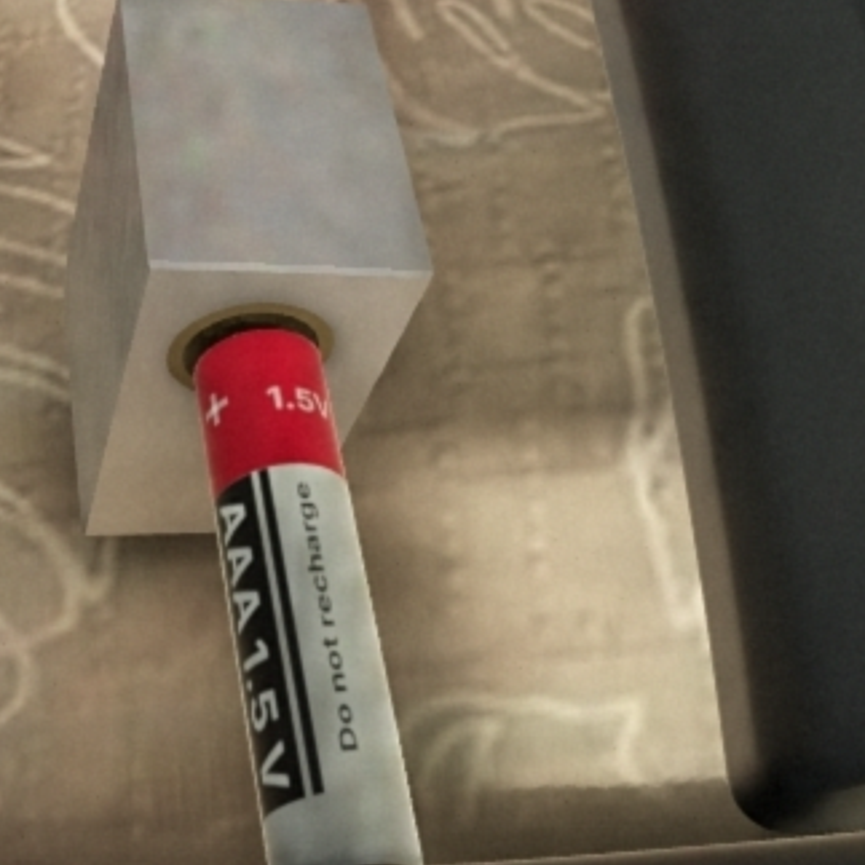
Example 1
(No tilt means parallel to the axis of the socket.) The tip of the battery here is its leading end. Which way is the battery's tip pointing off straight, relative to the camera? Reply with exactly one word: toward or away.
away

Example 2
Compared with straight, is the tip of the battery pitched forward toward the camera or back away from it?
The tip is pitched back away from the camera.

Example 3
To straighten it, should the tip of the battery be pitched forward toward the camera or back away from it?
The tip should be pitched forward toward the camera.

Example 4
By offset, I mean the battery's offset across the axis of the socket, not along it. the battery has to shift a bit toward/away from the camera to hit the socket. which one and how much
away, 2.5 mm

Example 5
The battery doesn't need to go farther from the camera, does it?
Yes, it does.

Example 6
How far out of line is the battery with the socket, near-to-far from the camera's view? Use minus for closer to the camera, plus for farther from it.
-2.5 mm
